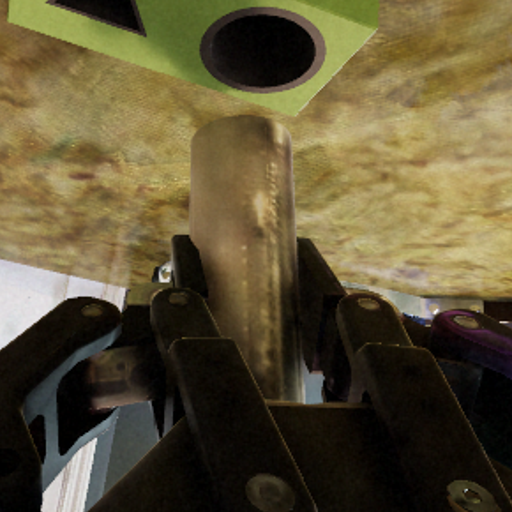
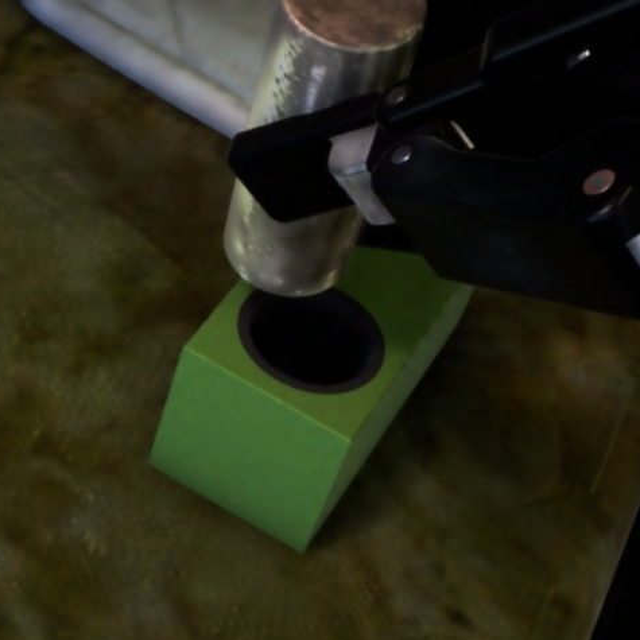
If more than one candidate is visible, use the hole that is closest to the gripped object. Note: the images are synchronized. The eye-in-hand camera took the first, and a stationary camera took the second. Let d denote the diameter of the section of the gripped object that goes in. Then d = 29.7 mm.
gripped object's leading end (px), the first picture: (240, 140)
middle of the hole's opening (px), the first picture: (261, 53)
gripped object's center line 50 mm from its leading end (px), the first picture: (243, 302)
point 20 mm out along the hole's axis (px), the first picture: (255, 108)
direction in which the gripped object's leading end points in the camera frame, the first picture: [0.04, -0.93, 0.37]
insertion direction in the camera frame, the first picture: [0.17, -0.90, 0.41]
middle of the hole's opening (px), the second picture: (311, 335)
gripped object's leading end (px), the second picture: (286, 246)
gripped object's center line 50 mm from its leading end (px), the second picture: (326, 97)
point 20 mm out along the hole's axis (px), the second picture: (333, 278)
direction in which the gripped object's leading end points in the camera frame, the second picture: [-0.15, 0.56, 0.82]
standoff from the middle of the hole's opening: 23.0 mm
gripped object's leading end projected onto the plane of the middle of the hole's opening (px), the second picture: (263, 313)
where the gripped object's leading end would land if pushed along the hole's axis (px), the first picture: (247, 80)
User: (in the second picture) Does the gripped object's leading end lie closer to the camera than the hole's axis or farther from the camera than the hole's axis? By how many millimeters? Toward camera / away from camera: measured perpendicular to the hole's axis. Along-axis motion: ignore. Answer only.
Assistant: farther, 1.3 mm
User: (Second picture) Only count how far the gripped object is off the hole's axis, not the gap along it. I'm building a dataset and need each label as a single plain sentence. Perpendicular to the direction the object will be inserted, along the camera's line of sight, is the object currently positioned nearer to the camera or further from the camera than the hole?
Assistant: It is positioned further from the camera.
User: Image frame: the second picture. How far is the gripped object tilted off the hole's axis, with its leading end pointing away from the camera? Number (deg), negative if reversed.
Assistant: 8
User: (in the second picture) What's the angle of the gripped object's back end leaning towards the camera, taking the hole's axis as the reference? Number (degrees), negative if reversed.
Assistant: 8
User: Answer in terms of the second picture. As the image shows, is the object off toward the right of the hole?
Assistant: No
